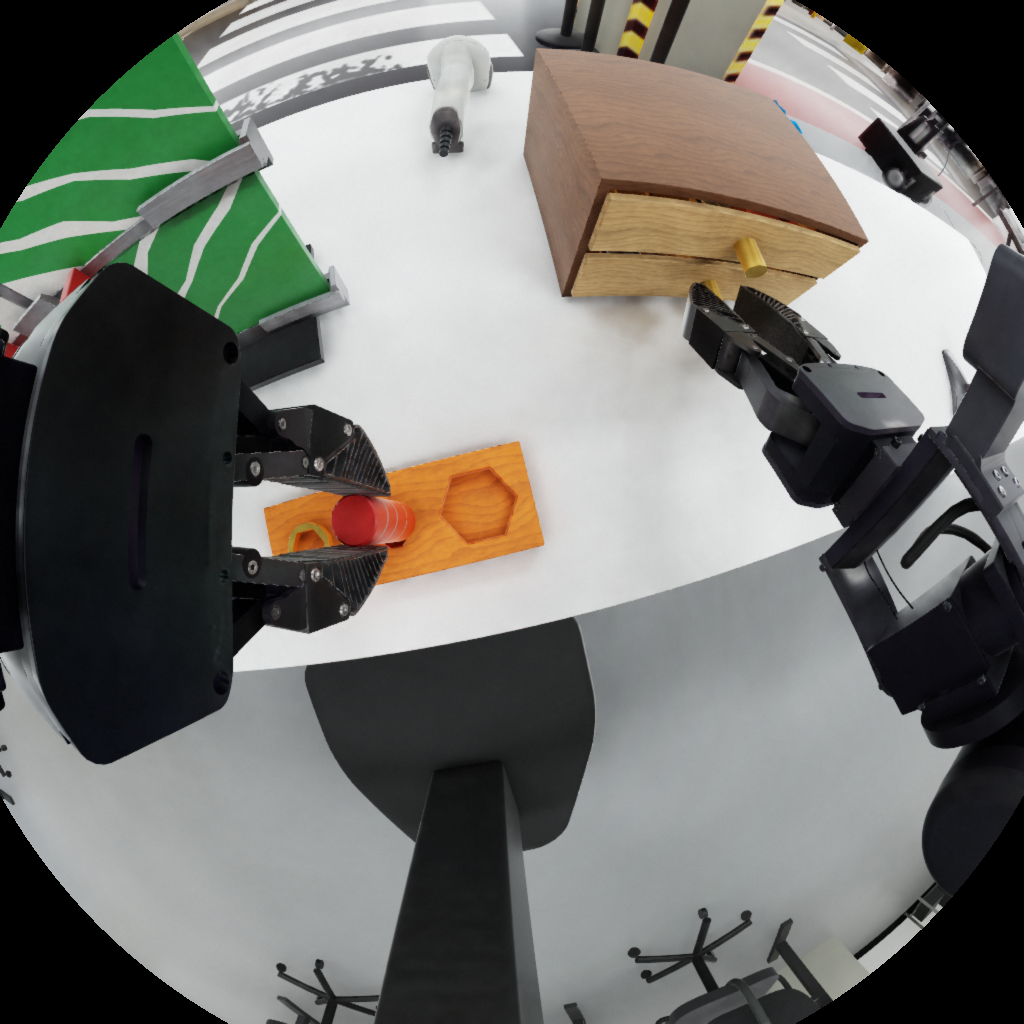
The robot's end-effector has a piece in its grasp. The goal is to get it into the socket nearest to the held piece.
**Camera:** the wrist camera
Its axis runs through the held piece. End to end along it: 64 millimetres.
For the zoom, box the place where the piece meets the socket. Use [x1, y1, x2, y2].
[340, 460, 480, 600]
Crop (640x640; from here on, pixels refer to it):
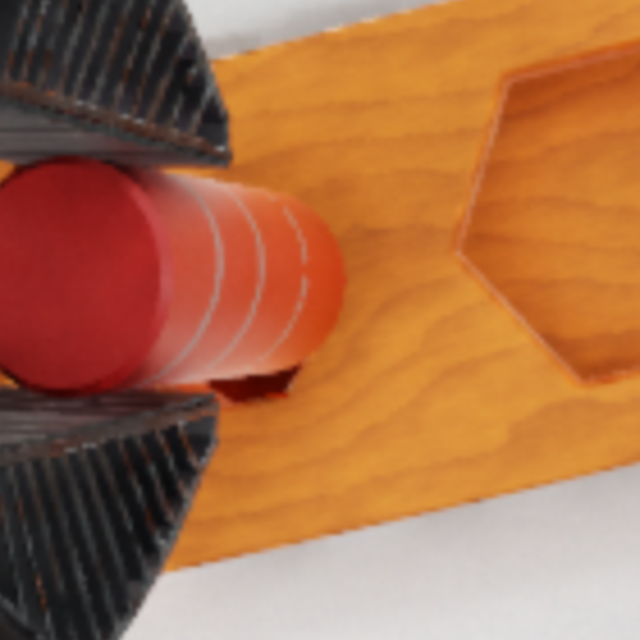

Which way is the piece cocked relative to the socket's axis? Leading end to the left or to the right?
right

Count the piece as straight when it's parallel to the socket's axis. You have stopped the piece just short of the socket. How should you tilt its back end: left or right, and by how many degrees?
Right, 5°

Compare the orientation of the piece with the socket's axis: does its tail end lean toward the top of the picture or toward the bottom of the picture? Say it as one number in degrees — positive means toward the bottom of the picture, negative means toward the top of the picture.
0

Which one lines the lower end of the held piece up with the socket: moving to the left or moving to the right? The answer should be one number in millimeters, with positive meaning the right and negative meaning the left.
-5.7

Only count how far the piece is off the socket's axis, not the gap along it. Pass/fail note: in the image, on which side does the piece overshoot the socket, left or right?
Right

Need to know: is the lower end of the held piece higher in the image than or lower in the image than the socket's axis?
higher

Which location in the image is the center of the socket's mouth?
[225, 308]

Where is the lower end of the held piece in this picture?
[260, 281]

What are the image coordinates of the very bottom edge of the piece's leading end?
[260, 372]

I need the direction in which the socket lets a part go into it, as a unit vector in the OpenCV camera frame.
[-0.06, 0.03, 1.00]

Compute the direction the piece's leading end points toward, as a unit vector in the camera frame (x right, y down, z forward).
[0.04, 0.03, 1.00]

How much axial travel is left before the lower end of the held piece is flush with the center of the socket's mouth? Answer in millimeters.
Unclear from nearly end-on: roughly 0 to 9 mm. A side view would settle it.

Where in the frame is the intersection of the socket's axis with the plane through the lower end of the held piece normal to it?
[219, 308]

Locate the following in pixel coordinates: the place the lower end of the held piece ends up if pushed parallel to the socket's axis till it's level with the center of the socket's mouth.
[266, 281]

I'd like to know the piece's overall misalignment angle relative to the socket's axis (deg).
5°
